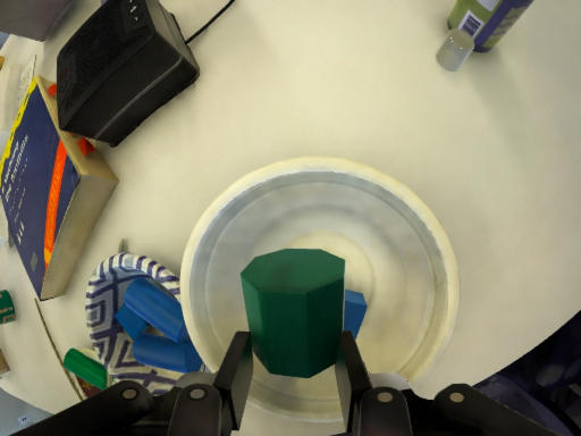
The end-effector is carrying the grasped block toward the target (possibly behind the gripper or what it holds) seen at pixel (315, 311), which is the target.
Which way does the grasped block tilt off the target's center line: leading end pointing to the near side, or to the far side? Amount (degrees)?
Near side, 14°
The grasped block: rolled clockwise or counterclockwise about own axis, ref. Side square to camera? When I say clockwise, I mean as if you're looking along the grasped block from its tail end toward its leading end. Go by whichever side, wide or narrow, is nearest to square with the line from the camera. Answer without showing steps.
Counterclockwise
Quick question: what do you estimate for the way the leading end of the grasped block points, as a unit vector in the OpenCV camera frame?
[0.23, -0.25, 0.94]
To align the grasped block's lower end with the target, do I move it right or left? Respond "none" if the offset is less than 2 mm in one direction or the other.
Right
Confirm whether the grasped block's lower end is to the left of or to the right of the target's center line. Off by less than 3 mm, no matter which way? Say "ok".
Left
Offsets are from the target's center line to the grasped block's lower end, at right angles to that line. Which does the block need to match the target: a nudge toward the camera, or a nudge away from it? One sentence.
It needs a nudge away from the camera.
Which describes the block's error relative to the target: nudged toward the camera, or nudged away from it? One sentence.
It's nudged toward the camera.
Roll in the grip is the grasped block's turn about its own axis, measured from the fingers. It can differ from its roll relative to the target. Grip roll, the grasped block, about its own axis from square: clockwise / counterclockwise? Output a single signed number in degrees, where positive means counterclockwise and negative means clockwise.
3
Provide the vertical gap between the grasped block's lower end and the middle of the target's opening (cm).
0.56 cm
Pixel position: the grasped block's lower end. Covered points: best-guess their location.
(305, 287)
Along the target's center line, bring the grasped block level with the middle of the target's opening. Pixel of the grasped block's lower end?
(306, 284)
